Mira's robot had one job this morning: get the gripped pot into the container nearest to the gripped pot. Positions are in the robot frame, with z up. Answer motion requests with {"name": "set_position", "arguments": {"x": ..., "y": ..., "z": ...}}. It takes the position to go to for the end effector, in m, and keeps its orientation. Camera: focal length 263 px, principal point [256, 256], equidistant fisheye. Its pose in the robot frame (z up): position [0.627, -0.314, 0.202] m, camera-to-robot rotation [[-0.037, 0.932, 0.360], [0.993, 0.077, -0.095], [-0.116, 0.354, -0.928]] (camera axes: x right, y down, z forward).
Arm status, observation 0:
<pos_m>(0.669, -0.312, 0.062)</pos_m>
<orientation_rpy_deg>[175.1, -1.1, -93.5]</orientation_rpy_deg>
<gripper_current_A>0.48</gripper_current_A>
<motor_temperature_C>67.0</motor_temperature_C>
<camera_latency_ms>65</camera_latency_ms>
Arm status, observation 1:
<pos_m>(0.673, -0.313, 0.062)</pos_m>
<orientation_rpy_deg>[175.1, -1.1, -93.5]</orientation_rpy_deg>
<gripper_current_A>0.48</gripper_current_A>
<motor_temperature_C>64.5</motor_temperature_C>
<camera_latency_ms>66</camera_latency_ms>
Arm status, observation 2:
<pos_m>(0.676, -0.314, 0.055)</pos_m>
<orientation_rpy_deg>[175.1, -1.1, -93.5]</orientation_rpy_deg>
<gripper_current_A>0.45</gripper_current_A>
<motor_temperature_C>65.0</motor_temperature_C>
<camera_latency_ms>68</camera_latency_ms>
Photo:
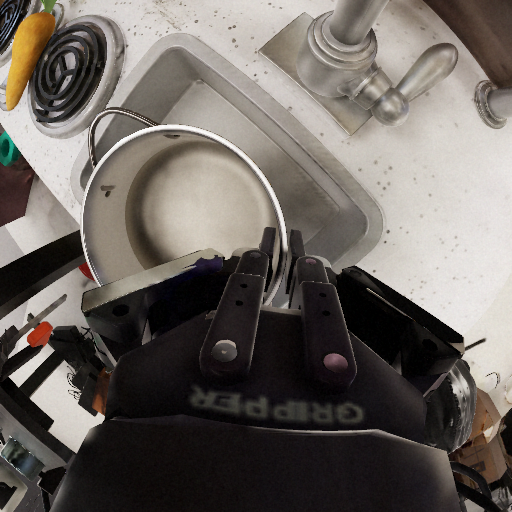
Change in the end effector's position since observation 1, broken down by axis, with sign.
(0.003, -0.001, -0.007)
